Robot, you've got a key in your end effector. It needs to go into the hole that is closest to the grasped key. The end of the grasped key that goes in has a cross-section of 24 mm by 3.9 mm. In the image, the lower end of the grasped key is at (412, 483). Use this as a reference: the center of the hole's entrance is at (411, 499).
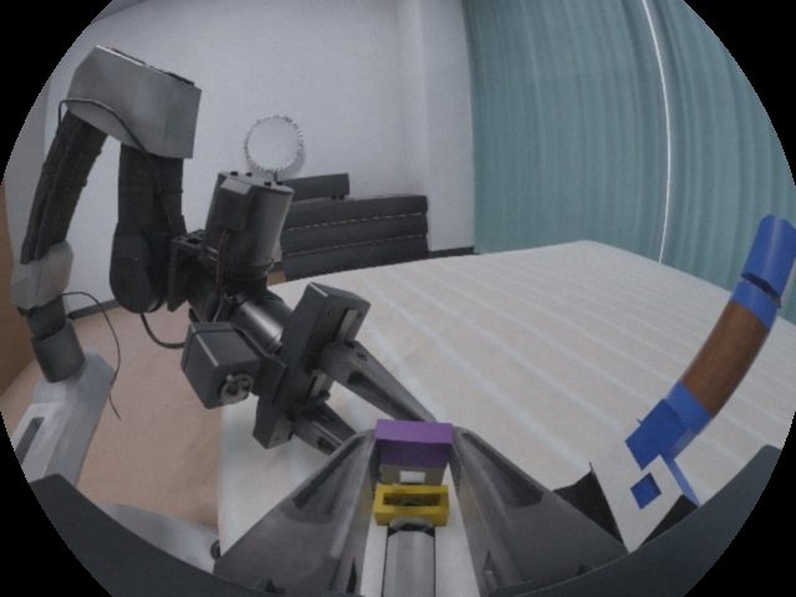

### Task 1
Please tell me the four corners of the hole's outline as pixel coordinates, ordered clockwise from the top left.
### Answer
(383, 492), (440, 493), (440, 505), (382, 504)

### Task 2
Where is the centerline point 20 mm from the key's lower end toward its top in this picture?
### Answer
(412, 463)

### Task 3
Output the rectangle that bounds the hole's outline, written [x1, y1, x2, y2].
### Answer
[382, 492, 440, 505]

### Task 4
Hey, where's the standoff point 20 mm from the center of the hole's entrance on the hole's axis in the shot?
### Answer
(411, 477)

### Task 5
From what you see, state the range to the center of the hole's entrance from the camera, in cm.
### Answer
13.3 cm

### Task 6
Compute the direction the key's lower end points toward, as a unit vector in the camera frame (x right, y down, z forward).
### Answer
[0.03, 0.87, 0.50]

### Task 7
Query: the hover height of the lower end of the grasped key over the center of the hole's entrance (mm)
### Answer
8

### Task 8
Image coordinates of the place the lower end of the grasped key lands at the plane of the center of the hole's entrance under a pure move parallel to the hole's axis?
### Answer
(412, 491)

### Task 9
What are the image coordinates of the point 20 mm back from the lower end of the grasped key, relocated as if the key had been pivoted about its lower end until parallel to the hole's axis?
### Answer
(412, 458)

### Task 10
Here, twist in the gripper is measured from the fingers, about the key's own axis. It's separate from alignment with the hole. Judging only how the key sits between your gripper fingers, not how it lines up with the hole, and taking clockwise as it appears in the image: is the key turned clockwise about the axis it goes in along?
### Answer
Yes

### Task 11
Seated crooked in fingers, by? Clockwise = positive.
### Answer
+6.4°

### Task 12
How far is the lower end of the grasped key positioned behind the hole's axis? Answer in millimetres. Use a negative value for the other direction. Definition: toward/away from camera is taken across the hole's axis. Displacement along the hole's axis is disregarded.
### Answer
4

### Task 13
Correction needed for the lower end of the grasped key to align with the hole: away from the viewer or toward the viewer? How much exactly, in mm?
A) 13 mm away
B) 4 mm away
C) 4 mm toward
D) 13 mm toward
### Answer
C

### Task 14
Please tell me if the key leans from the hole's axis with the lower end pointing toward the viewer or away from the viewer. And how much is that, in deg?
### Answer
6.7 degrees away

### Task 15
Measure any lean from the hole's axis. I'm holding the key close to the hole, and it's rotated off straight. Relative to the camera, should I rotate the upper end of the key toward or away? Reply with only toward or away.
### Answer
away
